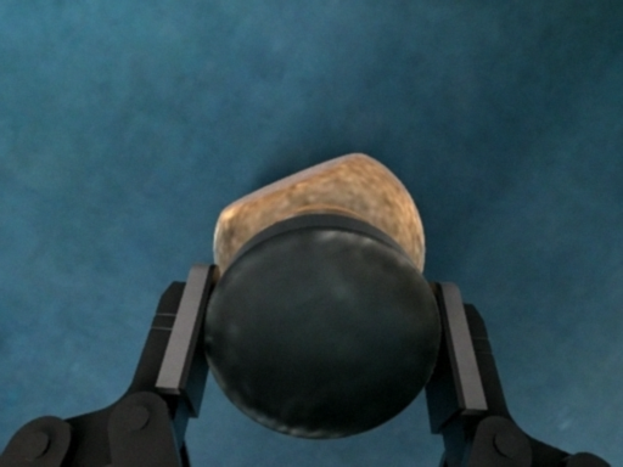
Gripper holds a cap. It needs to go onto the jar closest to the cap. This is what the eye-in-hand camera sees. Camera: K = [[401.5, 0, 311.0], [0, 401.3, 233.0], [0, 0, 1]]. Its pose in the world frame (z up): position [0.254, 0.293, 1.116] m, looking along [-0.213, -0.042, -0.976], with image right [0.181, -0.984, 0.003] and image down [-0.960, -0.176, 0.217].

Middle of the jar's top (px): (322, 289)
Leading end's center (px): (320, 315)
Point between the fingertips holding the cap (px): (322, 291)
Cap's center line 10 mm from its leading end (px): (321, 332)
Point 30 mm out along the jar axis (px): (325, 331)
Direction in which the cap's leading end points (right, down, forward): [0.00, -0.27, 0.96]
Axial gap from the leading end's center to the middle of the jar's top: 9 mm
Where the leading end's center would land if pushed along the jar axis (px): (320, 304)
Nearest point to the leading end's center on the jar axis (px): (323, 300)

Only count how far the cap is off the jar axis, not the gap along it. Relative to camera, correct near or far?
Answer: Near

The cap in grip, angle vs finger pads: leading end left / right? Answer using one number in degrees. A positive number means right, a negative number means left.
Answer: 0

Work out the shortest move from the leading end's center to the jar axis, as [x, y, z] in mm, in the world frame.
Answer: [5.0, 0.3, 0.0]

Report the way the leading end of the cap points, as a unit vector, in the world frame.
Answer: [0.05, 0.01, -1.00]

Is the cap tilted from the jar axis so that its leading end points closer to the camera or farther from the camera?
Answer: Closer

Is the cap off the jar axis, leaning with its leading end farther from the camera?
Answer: No

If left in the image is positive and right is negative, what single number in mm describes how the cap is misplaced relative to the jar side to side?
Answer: +1 mm

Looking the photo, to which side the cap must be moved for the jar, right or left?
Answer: Right

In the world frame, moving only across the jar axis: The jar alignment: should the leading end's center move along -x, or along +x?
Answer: +x
